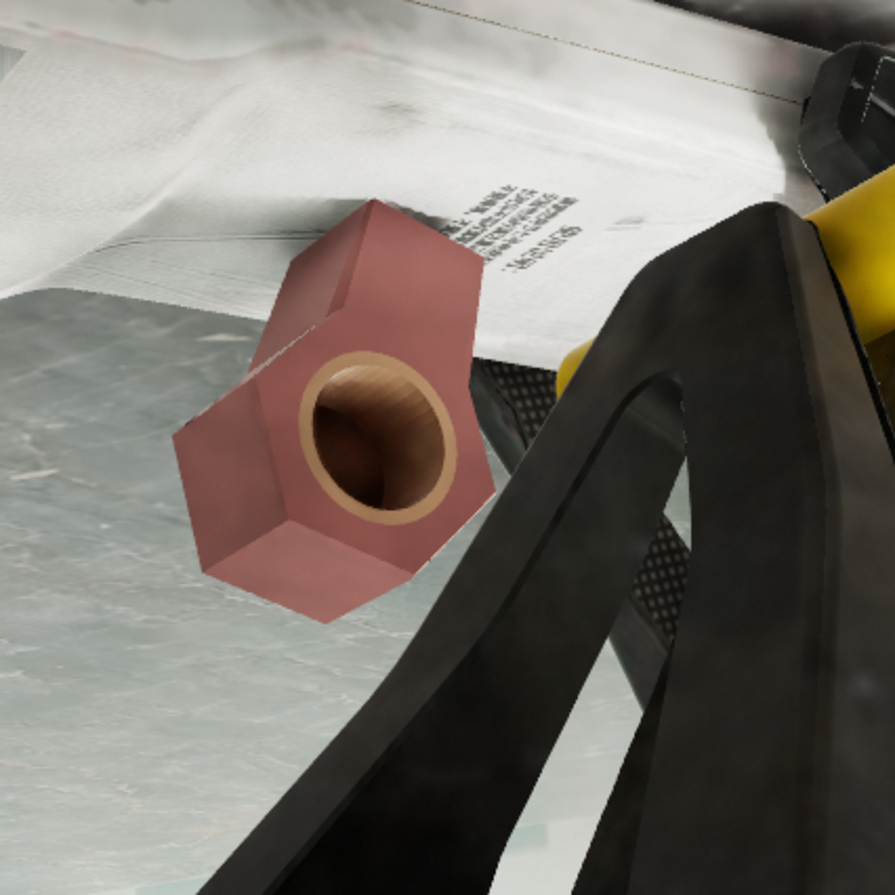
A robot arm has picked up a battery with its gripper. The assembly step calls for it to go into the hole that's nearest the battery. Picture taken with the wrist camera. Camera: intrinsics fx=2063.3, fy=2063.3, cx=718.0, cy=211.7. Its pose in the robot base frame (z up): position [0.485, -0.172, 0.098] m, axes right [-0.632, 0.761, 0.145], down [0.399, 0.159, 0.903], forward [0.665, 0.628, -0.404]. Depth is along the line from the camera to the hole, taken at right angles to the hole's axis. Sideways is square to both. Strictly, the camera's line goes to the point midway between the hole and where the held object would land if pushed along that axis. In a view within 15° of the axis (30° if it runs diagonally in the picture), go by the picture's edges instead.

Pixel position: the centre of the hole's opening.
[379, 436]
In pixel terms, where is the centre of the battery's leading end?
[591, 412]
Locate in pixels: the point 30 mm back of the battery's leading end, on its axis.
[880, 255]
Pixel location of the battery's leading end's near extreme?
[556, 435]
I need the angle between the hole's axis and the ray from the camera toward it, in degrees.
37 degrees
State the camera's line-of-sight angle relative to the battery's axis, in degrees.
50 degrees
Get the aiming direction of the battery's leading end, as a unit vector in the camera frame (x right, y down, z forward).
[-0.71, 0.42, 0.56]
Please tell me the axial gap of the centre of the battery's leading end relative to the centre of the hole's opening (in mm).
25 mm
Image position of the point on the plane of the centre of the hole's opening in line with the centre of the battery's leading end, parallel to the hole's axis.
[419, 510]
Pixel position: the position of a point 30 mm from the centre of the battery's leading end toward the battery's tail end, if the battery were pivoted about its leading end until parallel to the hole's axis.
[849, 266]
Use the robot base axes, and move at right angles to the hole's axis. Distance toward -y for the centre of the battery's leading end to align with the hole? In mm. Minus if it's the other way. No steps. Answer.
3
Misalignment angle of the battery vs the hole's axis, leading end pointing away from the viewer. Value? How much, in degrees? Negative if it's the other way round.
-7
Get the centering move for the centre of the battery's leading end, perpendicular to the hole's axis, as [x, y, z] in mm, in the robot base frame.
[0.0, -3.4, -6.4]
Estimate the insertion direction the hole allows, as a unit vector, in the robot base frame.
[1.00, 0.00, 0.00]
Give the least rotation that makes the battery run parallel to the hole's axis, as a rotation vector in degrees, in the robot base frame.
[0, 3, 7]
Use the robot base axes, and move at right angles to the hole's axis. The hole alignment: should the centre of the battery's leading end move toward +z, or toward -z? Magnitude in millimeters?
-z, 6 mm
